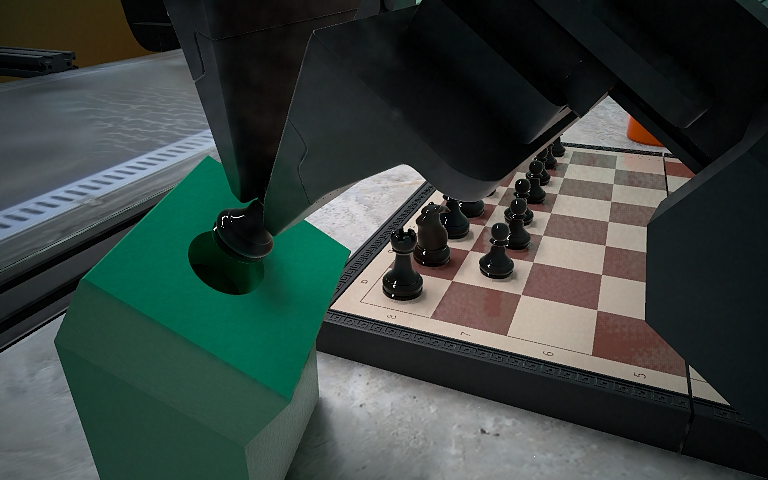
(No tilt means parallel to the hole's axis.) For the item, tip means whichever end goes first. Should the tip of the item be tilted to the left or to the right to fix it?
The tip should be tilted to the right.
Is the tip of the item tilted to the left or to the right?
The tip is tilted to the left.
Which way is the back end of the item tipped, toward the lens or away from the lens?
Away from the lens
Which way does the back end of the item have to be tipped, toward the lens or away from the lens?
Toward the lens
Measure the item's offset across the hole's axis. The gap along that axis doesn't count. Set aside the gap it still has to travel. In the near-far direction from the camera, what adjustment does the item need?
Move it nearer the camera.
